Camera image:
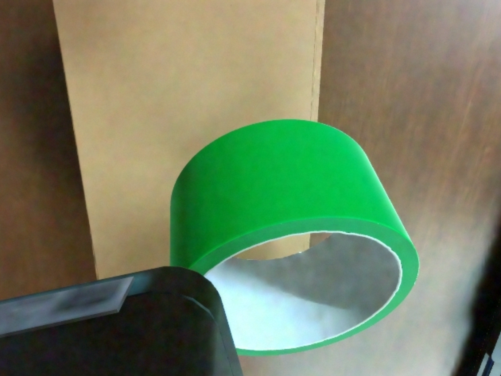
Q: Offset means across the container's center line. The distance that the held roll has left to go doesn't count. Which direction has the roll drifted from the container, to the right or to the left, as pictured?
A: It has drifted to the right.
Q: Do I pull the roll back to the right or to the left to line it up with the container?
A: left
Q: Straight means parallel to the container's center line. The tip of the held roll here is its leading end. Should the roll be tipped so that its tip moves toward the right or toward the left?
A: Its tip should move toward the right.
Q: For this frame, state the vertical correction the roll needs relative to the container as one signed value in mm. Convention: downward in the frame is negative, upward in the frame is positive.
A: +7 mm
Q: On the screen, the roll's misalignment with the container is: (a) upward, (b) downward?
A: (b) downward
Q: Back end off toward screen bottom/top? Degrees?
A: Toward screen bottom, 27°
